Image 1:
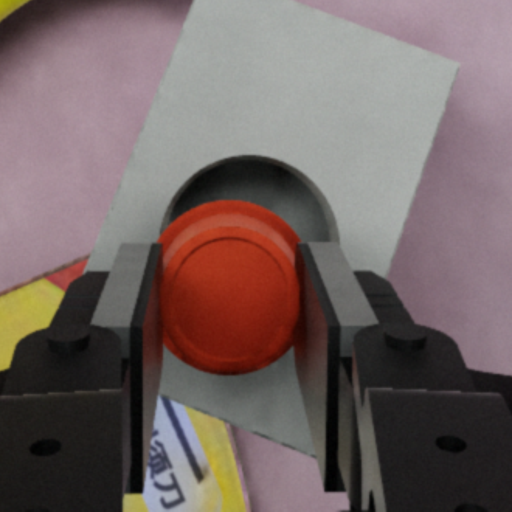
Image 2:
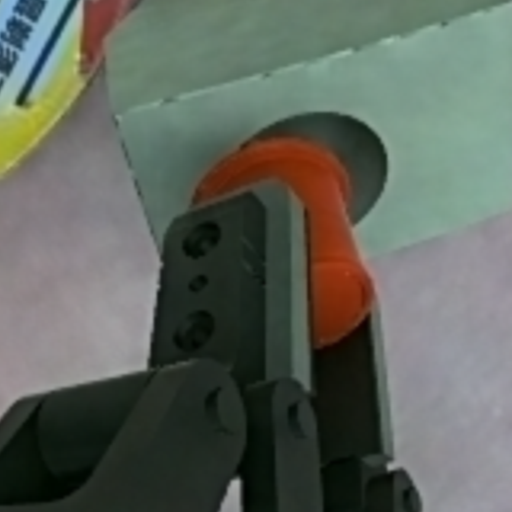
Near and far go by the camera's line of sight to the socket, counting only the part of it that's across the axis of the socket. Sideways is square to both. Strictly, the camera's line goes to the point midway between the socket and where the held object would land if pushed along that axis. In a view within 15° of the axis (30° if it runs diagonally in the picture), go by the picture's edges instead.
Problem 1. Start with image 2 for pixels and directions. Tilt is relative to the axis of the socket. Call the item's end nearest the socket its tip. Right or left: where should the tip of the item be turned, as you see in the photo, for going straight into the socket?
right

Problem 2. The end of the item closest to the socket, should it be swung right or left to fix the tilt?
It should be swung right.

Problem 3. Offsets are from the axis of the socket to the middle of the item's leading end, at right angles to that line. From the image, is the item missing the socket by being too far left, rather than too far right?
Yes
